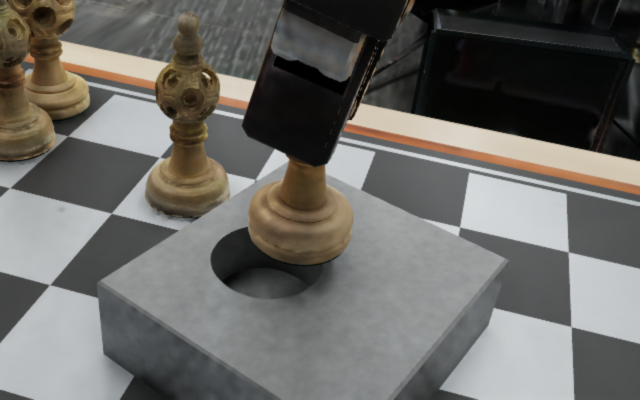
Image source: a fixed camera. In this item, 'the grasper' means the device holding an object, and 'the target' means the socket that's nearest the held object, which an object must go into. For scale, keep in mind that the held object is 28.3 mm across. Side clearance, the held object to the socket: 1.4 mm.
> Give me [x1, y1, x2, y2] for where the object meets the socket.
[110, 70, 410, 370]
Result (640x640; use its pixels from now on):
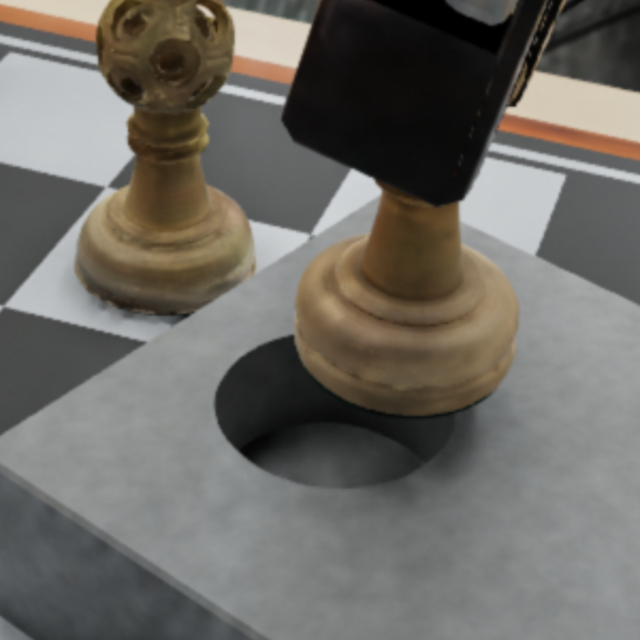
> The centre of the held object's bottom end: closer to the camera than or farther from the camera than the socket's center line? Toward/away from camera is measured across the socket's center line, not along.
Farther
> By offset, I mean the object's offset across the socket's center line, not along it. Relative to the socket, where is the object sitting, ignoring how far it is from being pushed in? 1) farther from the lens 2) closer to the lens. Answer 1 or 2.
1
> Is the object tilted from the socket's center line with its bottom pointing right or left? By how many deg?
Left, 1 deg
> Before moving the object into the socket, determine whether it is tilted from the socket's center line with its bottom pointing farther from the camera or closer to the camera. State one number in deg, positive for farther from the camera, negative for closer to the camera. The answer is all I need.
-1
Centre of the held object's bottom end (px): [403, 349]
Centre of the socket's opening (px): [334, 404]
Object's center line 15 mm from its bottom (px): [414, 252]
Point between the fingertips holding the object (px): [400, 111]
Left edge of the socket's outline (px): [212, 394]
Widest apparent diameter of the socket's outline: 240 px
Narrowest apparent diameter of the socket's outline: 156 px
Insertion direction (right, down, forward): [-0.10, 0.81, 0.57]
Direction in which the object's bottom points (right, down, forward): [-0.11, 0.82, 0.56]
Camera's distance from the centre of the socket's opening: 20.4 cm
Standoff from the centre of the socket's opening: 8.1 mm
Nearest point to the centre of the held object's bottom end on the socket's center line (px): [338, 355]
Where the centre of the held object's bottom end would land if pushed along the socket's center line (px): [397, 398]
